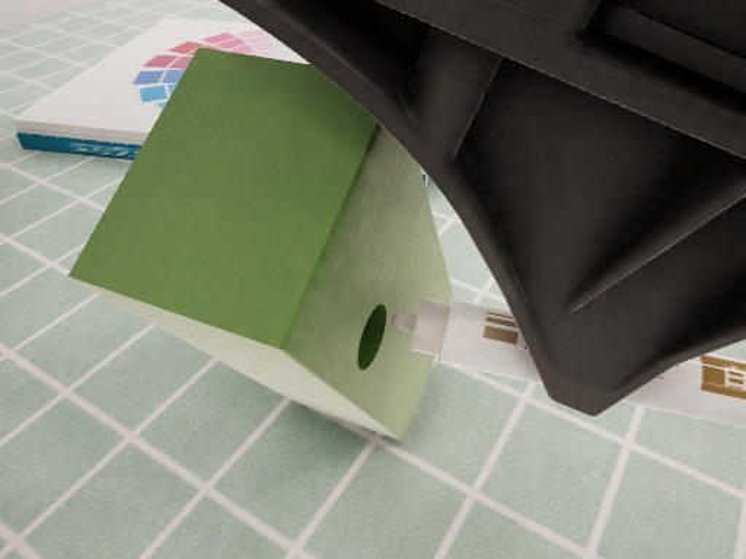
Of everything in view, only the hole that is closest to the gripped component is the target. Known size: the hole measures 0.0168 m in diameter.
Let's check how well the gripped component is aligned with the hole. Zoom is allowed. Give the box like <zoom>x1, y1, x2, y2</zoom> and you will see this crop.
<zoom>310, 210, 560, 460</zoom>
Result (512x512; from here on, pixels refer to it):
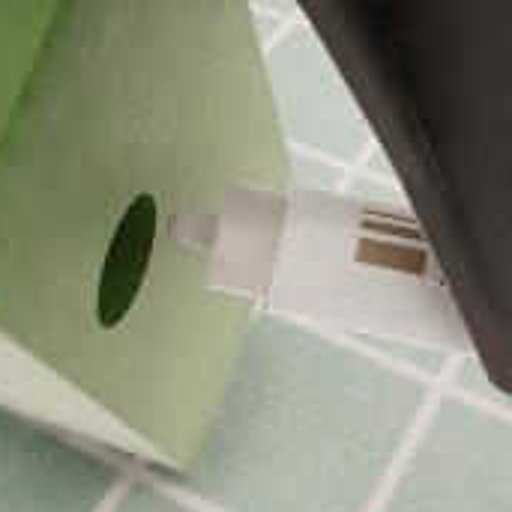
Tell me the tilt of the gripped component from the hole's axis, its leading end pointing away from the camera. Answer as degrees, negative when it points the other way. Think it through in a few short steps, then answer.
If it were straight, the gripped component would be seen about 74° from end-on
It's seen about 87° from end-on
Its rear end leans 87 - 74 = 13° away from the camera, so its leading end points towards the camera
Answer: -13
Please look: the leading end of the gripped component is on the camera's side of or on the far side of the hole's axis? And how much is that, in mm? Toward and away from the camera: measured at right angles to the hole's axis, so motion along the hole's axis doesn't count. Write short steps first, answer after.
Leading end at (167, 222), hole at (128, 260)
Gap along the axis ≈ 2.7 mm
Pushed straight in, it lands at (147, 216)
Its miss has a component of 4.9 px away from the camera
Scale that way ≈ 2.51 px/mm
Offset = 4.9 / 2.51 = 2.0 mm
Answer: far side, 2.0 mm
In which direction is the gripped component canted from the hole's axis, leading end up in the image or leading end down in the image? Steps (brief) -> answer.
Leading end at (167, 222)
20 mm back along its center line: (334, 258)
If it were straight, that would be at (329, 271)
The difference has a component of 15.0 px up in the image
At about 8.62 px/mm, that's 15.0 / 8.62 = 1.7 mm
Its rear end leans asin(1.7 / 20) = 5° that way, so its leading end points down in the image
Answer: down
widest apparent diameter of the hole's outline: 142 px
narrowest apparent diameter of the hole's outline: 43 px
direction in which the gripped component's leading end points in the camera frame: [-0.97, -0.20, 0.11]
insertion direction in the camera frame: [-0.91, -0.26, 0.33]
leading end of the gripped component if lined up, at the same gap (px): (149, 267)
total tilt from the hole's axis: 14°
